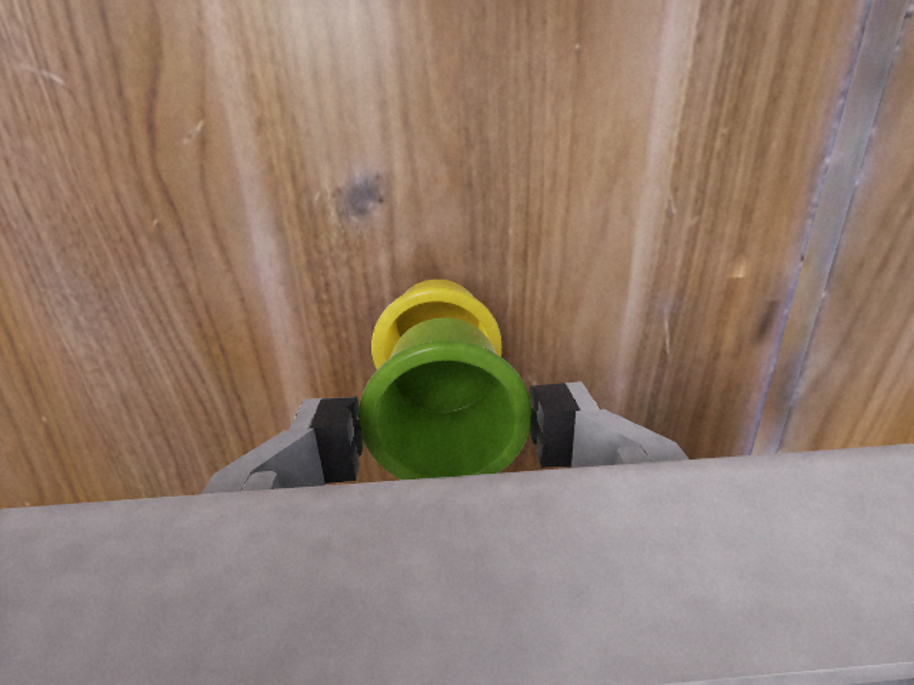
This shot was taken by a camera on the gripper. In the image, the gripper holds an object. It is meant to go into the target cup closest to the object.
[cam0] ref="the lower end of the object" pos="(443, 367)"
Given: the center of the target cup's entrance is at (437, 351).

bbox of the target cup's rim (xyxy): [384, 302, 489, 396]
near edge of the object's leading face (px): (444, 317)
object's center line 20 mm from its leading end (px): (445, 395)
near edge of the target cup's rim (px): (437, 301)
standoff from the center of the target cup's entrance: 25.0 mm
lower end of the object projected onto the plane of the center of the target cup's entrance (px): (443, 339)

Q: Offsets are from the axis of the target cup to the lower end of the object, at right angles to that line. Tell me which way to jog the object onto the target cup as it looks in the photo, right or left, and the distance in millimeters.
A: Left, 2.8 millimeters

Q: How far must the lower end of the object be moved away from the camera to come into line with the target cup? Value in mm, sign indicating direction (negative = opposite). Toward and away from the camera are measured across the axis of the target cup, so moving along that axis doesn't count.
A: 5.7

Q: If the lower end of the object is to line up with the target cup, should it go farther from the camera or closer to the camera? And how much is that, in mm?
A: 5.7 mm farther
